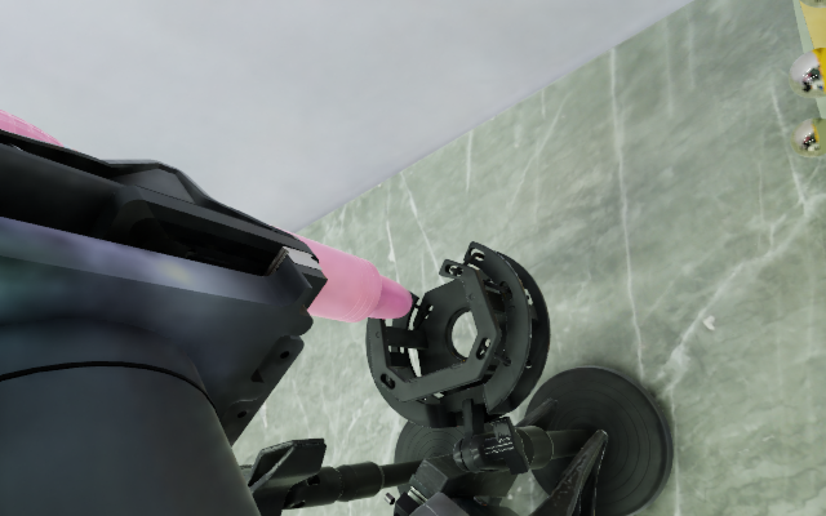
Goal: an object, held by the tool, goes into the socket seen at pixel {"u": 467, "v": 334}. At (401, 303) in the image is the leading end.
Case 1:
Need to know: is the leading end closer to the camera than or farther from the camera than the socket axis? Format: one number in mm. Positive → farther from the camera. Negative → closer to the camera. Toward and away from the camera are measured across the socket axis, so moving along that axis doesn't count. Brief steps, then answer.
Leading end at (401, 303), socket at (467, 334)
Gap along the axis ≈ 45.4 mm
Pushed straight in, it lands at (445, 314)
Its miss has a component of 25.3 px farther from the camera
Scale that way ≈ 1.41 px/mm
Offset = 25.3 / 1.41 = 17.9 mm
=> 17.9

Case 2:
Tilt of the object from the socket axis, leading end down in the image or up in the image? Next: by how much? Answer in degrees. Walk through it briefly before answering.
Leading end at (401, 303)
30 mm back along its center line: (364, 293)
If it were straight, that would be at (365, 293)
The difference has a component of 0.8 px up in the image
At about 1.99 px/mm, that's 0.8 / 1.99 = 0.4 mm
Its back end leans asin(0.4 / 30) = 1° that way, so its leading end points down in the image
=> down, 1°

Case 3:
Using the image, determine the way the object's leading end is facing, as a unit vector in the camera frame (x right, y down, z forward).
[0.59, 0.23, 0.77]

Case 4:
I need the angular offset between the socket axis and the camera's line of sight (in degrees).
31°

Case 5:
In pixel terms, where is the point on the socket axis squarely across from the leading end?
(423, 324)
